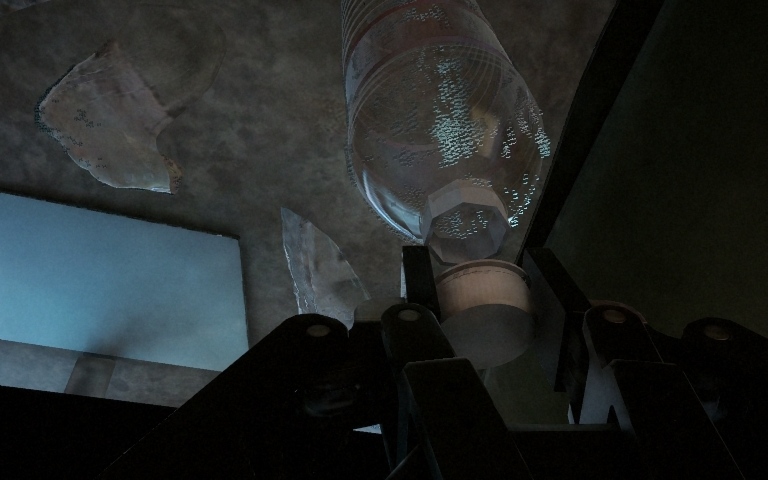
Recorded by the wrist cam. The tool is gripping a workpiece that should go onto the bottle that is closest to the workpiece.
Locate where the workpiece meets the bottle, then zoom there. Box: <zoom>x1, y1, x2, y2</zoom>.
<zoom>350, 110, 550, 310</zoom>
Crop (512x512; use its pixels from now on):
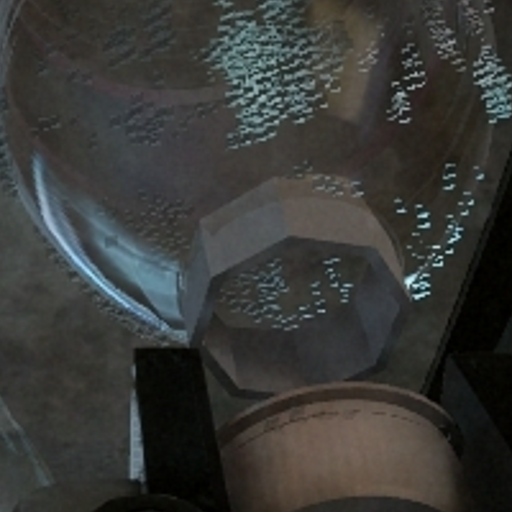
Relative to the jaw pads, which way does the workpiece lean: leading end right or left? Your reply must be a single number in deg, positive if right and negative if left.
-4
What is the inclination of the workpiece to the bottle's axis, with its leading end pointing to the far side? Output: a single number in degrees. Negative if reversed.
-3
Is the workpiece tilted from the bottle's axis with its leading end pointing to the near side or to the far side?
Near side
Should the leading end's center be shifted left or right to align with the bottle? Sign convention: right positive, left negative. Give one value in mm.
2
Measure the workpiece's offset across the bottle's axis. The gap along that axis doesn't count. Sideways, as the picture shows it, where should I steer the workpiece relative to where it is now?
Further right
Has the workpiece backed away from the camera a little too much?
Yes
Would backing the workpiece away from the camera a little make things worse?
Yes
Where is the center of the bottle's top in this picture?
(300, 325)
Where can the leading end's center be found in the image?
(323, 481)
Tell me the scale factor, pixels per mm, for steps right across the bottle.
9.2
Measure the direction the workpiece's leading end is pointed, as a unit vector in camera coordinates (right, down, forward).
[-0.08, -0.67, 0.73]
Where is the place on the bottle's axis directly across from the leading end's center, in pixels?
(328, 429)
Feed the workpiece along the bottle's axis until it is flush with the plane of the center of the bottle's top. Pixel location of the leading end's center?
(296, 376)
